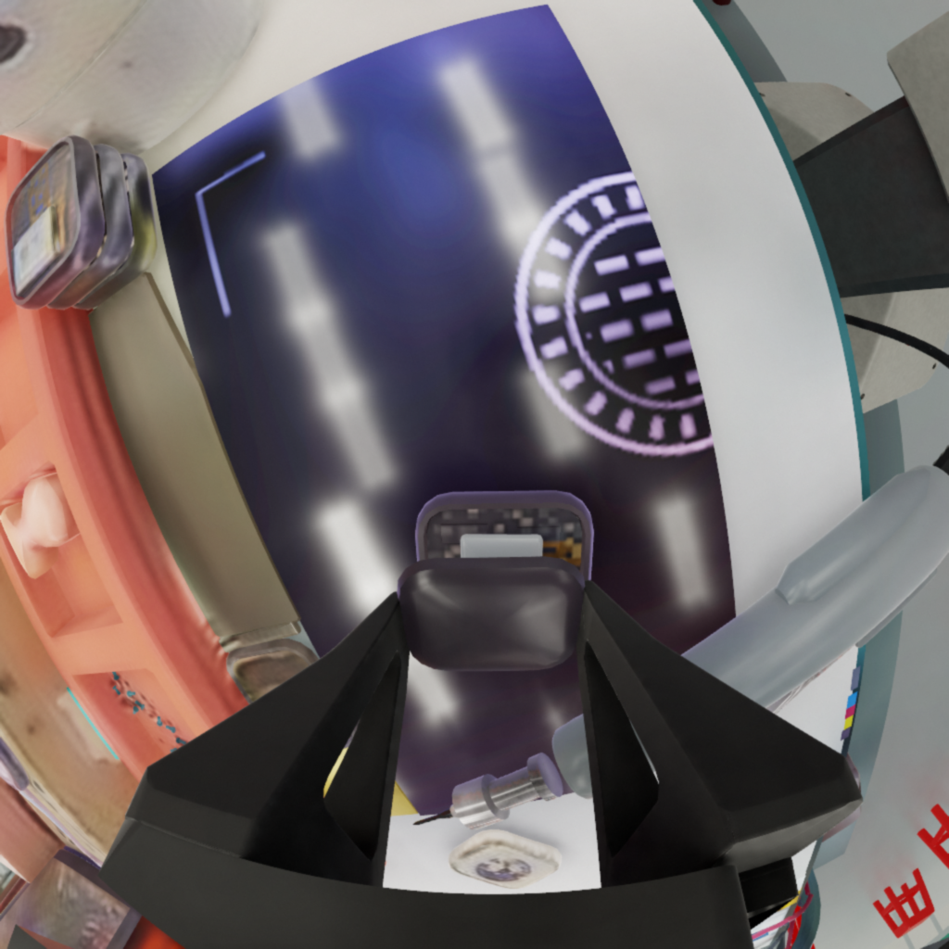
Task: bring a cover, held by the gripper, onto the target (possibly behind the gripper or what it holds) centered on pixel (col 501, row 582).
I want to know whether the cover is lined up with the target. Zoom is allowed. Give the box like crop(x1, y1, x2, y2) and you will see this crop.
crop(330, 460, 580, 710)
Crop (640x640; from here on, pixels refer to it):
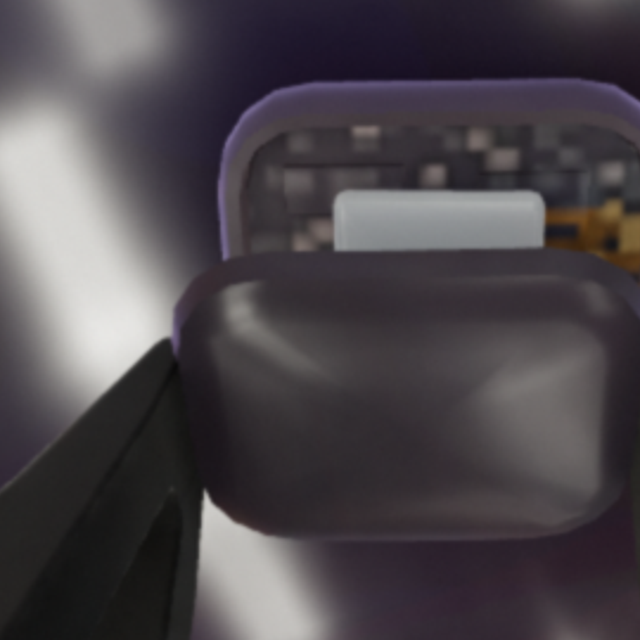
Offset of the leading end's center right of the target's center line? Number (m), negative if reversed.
-0.0021
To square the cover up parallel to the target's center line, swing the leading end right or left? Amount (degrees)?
right, 1.7°
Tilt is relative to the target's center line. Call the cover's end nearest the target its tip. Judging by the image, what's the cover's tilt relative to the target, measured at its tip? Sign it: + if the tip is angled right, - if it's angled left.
-1.7°
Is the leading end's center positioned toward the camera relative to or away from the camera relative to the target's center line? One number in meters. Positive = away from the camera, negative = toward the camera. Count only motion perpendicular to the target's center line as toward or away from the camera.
0.0049
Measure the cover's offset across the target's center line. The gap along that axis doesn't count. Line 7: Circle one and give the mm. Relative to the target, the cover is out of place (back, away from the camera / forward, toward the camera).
Back, away from the camera, 4.9 mm
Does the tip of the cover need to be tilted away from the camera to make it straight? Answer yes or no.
yes
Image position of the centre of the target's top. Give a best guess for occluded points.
[438, 314]
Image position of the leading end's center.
[413, 398]
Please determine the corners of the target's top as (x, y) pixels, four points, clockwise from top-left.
[330, 198], [547, 199], [537, 419], [336, 418]
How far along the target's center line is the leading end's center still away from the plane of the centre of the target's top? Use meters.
0.0079 m
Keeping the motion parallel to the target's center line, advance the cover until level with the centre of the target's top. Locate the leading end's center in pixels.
[415, 357]
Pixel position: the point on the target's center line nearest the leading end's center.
[437, 353]
